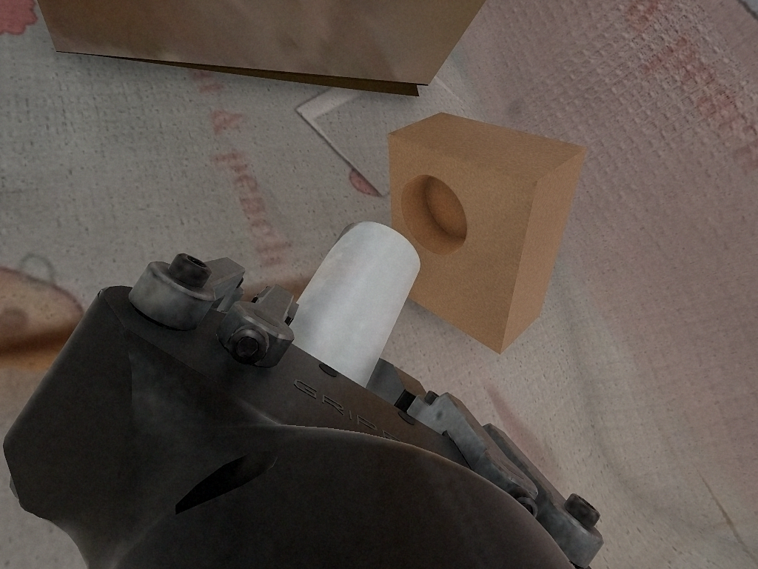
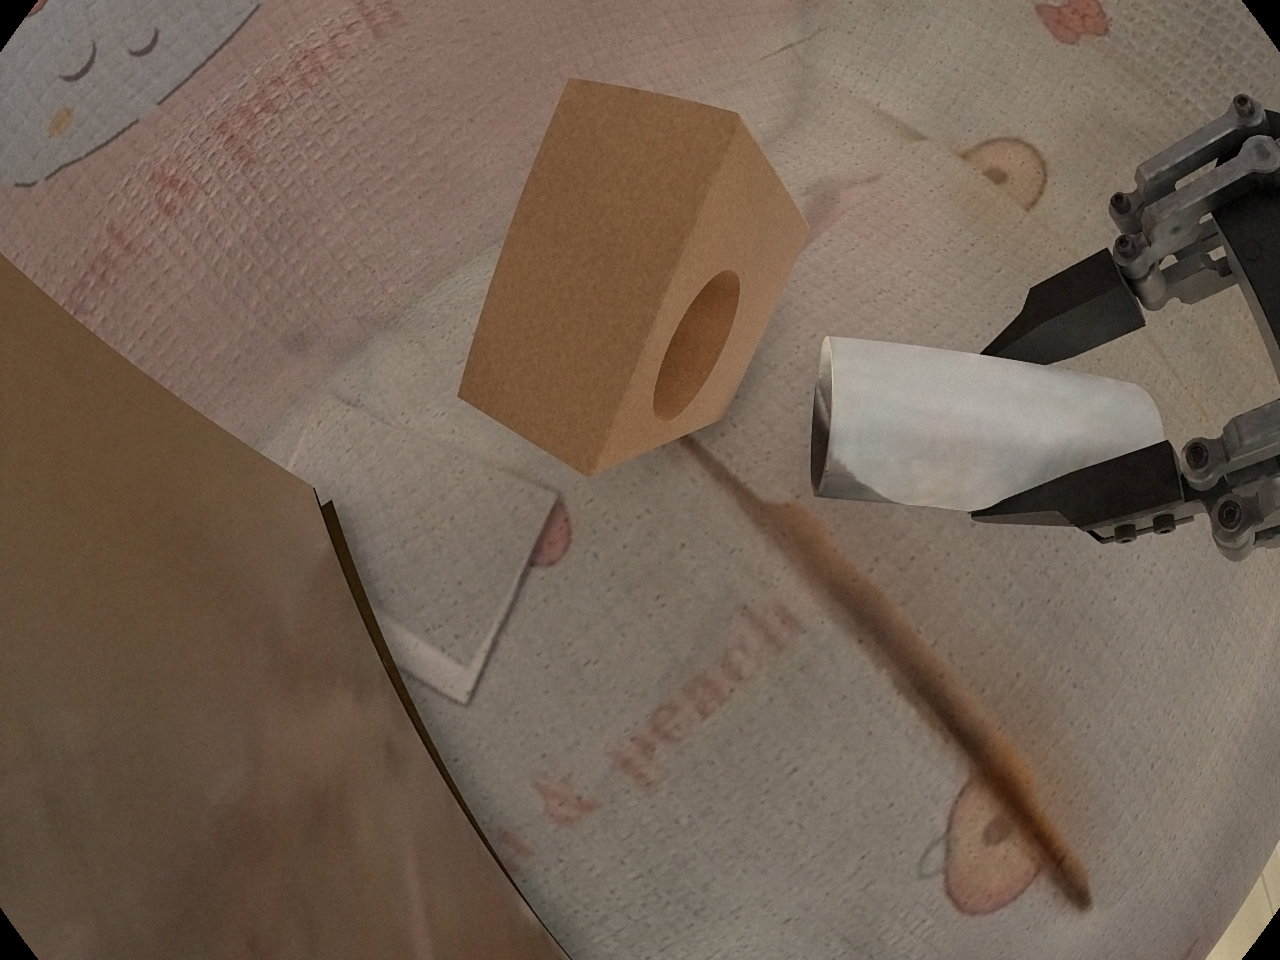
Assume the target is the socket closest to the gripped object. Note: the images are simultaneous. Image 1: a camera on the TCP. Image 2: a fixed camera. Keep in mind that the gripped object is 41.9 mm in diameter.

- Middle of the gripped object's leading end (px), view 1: (379, 253)
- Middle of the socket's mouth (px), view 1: (431, 216)
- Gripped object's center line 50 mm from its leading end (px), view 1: (333, 337)
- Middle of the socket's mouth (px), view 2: (699, 347)
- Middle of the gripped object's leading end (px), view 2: (820, 416)
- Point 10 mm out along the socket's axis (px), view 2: (733, 364)
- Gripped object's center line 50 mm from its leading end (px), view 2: (993, 435)
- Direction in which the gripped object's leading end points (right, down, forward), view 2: [-0.97, -0.09, 0.21]
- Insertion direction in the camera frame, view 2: [-0.83, -0.49, 0.27]
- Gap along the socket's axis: 35.9 mm
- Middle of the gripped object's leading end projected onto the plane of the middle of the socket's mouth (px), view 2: (702, 355)
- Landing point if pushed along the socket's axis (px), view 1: (428, 224)
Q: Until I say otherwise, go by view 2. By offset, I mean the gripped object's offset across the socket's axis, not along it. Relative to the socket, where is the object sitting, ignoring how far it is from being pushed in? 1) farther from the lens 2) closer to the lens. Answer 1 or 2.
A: 1
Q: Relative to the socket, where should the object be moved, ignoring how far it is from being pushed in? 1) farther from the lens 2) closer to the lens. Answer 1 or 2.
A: 2
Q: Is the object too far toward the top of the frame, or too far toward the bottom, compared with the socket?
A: Too far toward the bottom
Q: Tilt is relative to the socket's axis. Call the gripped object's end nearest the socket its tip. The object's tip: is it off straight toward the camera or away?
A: Toward, by 10°.
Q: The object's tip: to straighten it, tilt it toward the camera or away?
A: Away, by 10°.
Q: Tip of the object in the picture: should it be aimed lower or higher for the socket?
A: higher
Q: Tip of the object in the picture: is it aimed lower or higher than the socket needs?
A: lower
